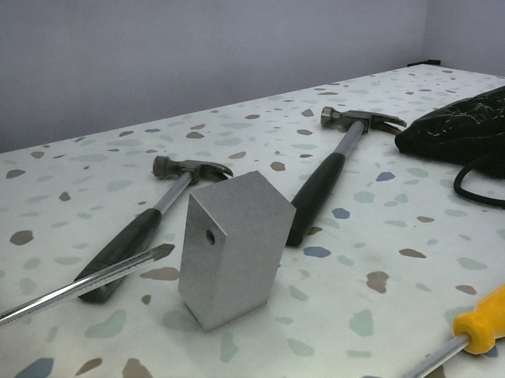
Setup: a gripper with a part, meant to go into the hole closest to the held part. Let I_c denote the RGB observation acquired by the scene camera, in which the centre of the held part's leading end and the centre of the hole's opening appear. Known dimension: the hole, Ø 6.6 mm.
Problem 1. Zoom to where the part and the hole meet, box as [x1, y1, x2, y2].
[110, 150, 260, 300]
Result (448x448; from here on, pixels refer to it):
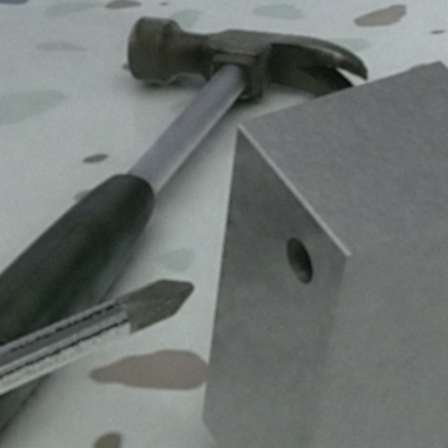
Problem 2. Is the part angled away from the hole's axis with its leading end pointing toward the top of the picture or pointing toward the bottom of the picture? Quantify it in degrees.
3° up
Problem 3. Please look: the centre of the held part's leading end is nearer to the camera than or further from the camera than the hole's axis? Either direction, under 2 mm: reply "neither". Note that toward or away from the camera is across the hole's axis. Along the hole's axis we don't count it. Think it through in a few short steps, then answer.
Leading end at (192, 286), hole at (299, 260)
Gap along the axis ≈ 16.9 mm
Pushed straight in, it lands at (307, 243)
Its miss has a component of 13.4 px nearer to the camera
Scale that way ≈ 3.42 px/mm
Offset = 13.4 / 3.42 = 3.9 mm
=> nearer
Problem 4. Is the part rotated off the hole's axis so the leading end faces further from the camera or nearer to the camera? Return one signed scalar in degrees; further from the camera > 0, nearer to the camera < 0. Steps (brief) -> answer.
If it were straight, the part would be seen about 68° from end-on
It's seen about 63° from end-on
Its back end leans 68 - 63 = 5° nearer to the camera, so its leading end points further from the camera
=> 5
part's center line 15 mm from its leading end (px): (85, 333)
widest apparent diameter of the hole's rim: 50 px
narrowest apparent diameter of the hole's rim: 22 px
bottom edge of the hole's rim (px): (308, 284)
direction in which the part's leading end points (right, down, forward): [0.73, -0.29, 0.61]
